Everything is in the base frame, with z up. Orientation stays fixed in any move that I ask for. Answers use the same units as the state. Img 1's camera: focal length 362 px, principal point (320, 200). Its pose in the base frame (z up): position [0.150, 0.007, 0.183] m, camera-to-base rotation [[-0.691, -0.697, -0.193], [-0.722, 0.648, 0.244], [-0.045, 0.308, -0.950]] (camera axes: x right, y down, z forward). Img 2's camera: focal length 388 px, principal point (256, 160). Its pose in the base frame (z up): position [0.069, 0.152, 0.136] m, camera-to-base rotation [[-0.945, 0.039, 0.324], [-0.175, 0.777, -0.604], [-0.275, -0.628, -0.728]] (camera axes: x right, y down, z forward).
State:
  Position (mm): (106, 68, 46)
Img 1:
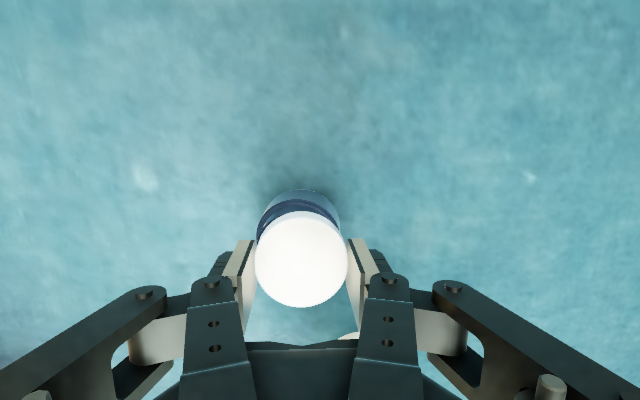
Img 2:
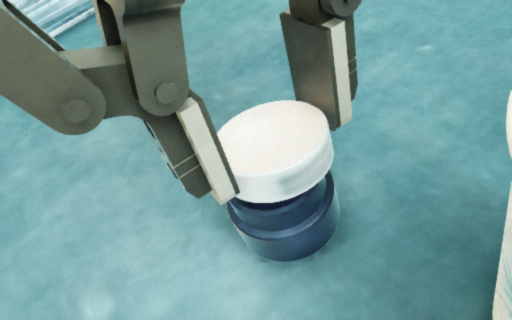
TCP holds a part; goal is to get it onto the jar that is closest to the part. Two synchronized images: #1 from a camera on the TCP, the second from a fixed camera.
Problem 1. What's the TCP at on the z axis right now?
46 mm

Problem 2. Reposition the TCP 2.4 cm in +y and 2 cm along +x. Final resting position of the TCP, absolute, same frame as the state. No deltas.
(126, 92, 46)

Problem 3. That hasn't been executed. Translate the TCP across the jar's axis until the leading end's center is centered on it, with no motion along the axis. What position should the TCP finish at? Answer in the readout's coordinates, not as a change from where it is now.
(109, 70, 46)
